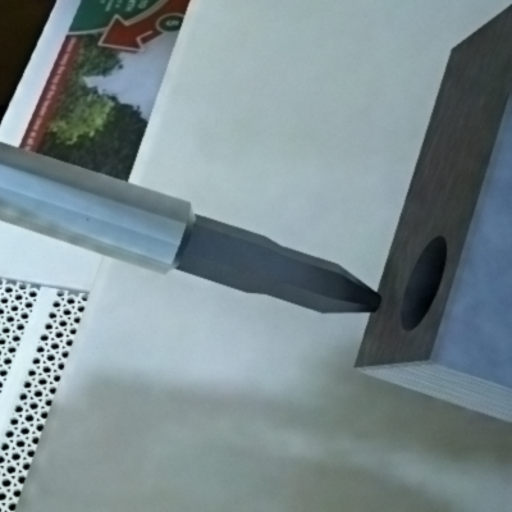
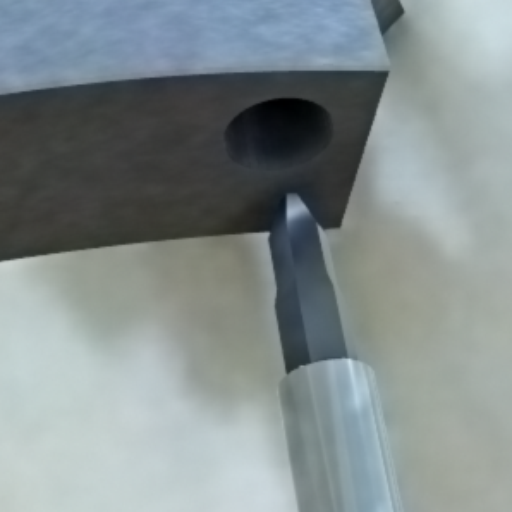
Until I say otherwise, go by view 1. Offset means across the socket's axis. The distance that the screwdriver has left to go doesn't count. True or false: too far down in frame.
True
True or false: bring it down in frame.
False
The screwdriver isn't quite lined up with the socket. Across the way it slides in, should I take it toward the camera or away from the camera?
toward
